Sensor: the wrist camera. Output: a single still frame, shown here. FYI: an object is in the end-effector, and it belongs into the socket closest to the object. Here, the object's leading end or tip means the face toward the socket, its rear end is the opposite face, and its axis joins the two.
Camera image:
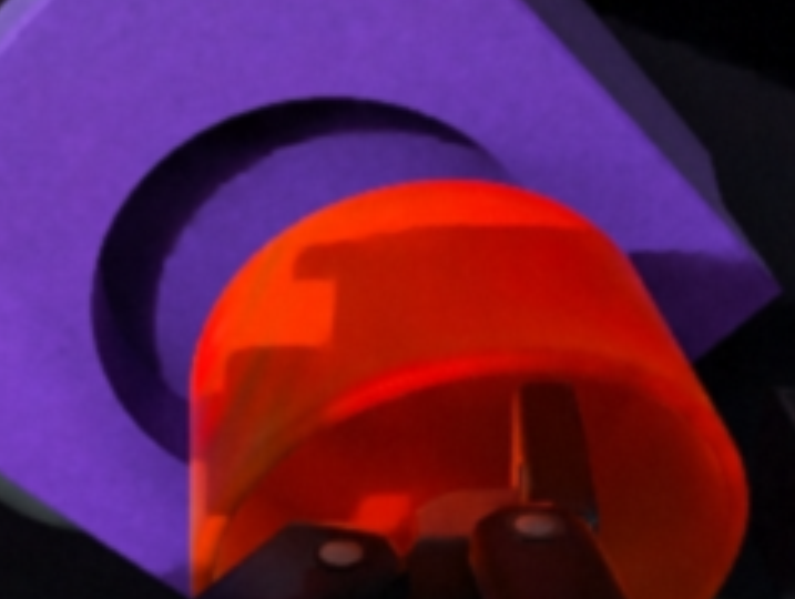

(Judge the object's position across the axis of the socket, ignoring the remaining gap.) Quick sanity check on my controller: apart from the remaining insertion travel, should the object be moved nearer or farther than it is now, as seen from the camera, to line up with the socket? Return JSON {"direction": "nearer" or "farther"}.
{"direction": "nearer"}
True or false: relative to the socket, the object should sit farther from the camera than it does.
False
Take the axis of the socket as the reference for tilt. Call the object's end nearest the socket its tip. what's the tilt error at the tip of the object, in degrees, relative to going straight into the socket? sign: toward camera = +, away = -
+7°
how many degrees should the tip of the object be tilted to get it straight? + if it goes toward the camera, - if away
-7°
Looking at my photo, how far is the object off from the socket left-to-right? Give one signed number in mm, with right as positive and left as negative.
+10.9 mm
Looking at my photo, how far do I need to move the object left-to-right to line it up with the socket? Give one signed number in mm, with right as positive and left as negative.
-10.9 mm
